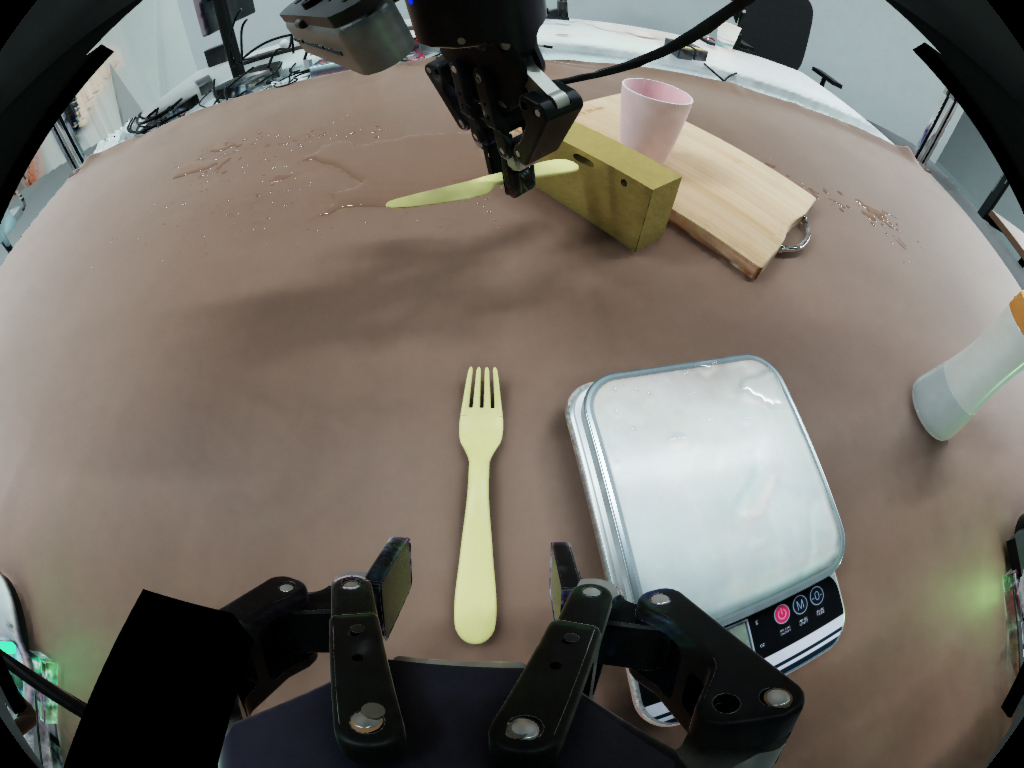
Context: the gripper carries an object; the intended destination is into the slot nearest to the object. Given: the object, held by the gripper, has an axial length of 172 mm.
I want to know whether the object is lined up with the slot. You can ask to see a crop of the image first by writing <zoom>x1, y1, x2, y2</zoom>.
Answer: <zoom>520, 130, 620, 230</zoom>
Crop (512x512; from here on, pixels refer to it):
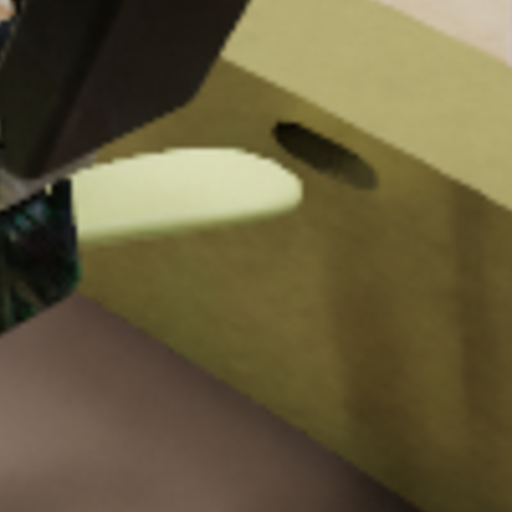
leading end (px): [280, 174]
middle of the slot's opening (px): [324, 155]
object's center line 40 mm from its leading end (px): [108, 204]
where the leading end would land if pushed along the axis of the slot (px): [315, 161]
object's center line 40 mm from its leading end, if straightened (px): [104, 241]
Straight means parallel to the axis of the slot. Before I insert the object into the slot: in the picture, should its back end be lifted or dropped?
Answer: Dropped
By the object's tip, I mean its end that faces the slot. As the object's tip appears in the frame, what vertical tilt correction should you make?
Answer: Tip tilted up
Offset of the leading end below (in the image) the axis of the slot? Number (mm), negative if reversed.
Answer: 0.6
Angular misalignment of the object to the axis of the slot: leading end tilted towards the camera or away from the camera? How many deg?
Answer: away, 6°
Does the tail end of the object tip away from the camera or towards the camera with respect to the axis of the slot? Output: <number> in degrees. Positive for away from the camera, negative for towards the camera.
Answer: -6
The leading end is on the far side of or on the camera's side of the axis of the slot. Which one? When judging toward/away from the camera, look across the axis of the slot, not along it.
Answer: far side
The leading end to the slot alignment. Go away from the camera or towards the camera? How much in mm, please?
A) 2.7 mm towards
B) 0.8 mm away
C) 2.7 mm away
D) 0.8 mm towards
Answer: A
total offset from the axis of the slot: 2.7 mm
